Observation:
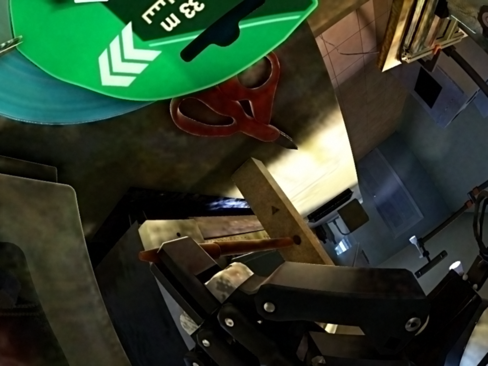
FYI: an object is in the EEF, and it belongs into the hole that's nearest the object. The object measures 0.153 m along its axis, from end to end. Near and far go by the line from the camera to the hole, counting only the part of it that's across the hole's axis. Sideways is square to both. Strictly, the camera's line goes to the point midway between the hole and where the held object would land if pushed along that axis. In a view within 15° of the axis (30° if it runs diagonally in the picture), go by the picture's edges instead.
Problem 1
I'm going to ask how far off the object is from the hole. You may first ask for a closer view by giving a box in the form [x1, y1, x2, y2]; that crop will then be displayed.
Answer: [240, 180, 340, 280]
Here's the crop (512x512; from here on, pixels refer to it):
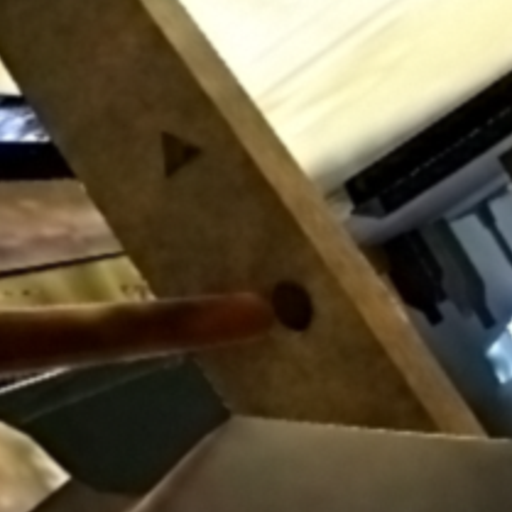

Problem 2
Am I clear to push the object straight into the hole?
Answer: Not yet. Swing the object's back end 6° toward the bottom of the picture and 4° toward the viewer, pivoting on its leading end. Shift the object 1.4 mm toward the viewer. Then slide it straight in.
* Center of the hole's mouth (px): x=283, y=309
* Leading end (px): x=256, y=316
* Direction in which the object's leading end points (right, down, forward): [0.59, 0.17, 0.79]
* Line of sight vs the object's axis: 25°
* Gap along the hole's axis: 12.2 mm
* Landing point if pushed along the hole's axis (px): x=276, y=308
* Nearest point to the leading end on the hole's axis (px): x=263, y=317
